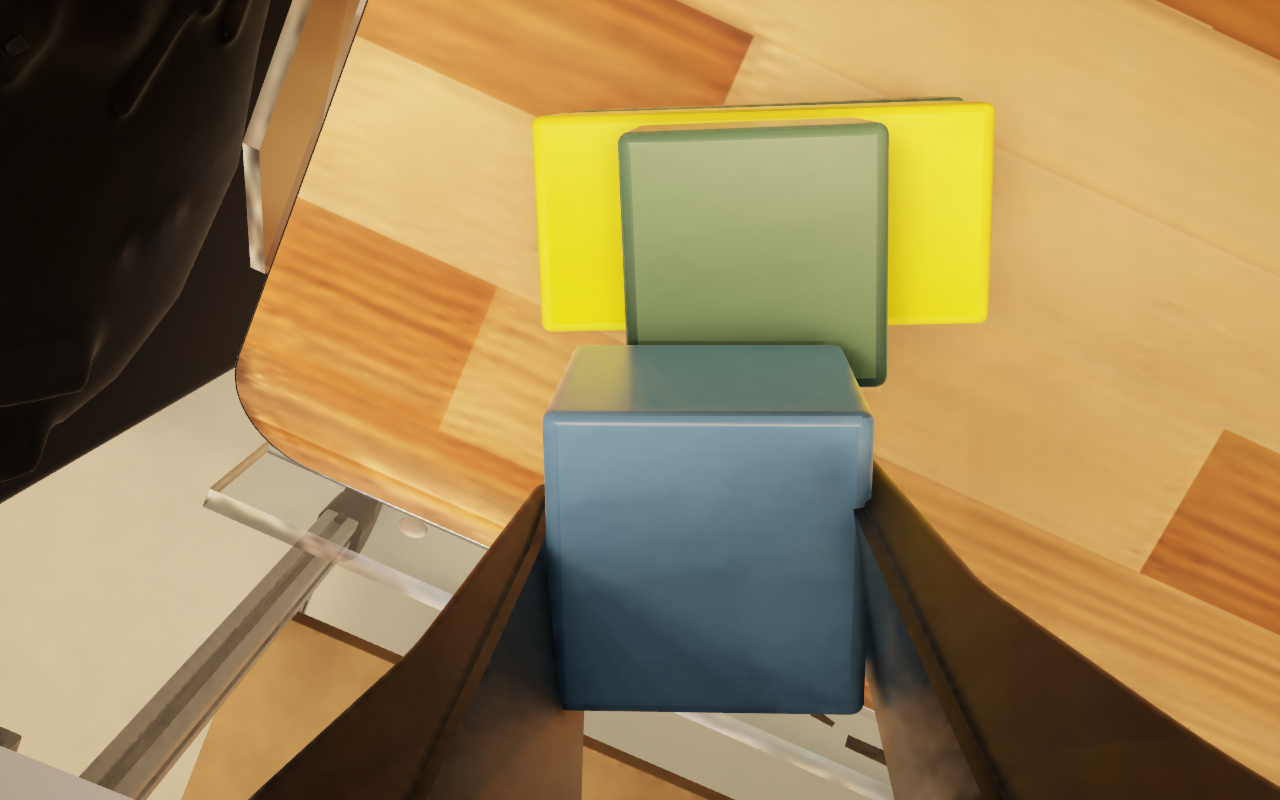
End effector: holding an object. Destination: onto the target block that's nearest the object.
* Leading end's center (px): (707, 470)
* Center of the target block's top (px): (754, 263)
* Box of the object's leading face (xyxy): [574, 343, 842, 592]
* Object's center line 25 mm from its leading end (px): (707, 554)
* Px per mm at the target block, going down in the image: 9.1
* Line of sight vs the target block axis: 8°
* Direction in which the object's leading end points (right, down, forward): [0.05, -0.26, 0.96]
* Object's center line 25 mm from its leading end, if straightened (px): (704, 550)
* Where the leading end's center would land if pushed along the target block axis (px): (707, 463)
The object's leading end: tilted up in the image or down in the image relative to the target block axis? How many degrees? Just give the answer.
Up, 1°
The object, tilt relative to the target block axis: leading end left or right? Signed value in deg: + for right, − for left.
-1
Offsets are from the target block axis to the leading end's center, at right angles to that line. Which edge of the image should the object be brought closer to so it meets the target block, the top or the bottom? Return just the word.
top
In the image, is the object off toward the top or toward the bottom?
Bottom
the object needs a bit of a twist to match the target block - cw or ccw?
ccw
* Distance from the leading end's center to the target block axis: 23 mm
